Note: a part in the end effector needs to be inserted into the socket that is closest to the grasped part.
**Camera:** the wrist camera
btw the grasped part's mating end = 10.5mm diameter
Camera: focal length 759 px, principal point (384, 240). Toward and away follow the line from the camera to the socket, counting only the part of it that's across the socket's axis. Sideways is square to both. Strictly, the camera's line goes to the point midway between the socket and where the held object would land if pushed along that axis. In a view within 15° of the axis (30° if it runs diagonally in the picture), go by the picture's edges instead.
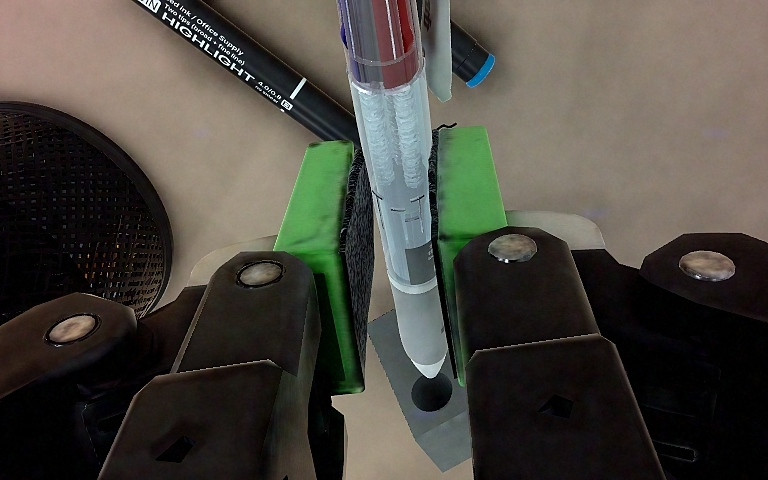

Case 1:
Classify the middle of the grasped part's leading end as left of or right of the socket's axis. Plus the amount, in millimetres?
Right, 2.6 mm

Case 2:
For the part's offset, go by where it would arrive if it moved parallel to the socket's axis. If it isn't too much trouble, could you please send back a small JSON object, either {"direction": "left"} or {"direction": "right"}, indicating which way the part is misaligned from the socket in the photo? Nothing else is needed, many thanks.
{"direction": "right"}

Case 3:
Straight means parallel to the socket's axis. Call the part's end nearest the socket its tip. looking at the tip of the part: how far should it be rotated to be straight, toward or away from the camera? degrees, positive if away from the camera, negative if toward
-11°

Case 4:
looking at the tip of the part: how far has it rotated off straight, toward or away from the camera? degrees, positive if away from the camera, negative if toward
+11°

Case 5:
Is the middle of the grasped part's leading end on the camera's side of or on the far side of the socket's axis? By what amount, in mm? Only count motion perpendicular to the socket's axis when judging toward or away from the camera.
Camera's side, 3.5 mm

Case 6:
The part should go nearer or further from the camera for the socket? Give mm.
Further, 3.5 mm.

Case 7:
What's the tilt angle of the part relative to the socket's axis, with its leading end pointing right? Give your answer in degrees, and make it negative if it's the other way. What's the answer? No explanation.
-10

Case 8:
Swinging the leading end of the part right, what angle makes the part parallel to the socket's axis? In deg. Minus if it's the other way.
+10

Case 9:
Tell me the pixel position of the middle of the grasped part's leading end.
(430, 372)

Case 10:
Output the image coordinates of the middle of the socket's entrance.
(431, 391)

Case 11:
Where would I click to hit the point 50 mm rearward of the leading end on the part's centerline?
(415, 270)

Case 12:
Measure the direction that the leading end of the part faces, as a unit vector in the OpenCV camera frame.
[0.11, 0.54, 0.84]

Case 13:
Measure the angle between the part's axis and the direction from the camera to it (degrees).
23°

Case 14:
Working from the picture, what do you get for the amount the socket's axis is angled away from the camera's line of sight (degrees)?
31°

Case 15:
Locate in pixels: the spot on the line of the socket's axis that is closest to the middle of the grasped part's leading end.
(415, 368)

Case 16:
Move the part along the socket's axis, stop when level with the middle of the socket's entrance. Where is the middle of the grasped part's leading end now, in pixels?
(446, 395)
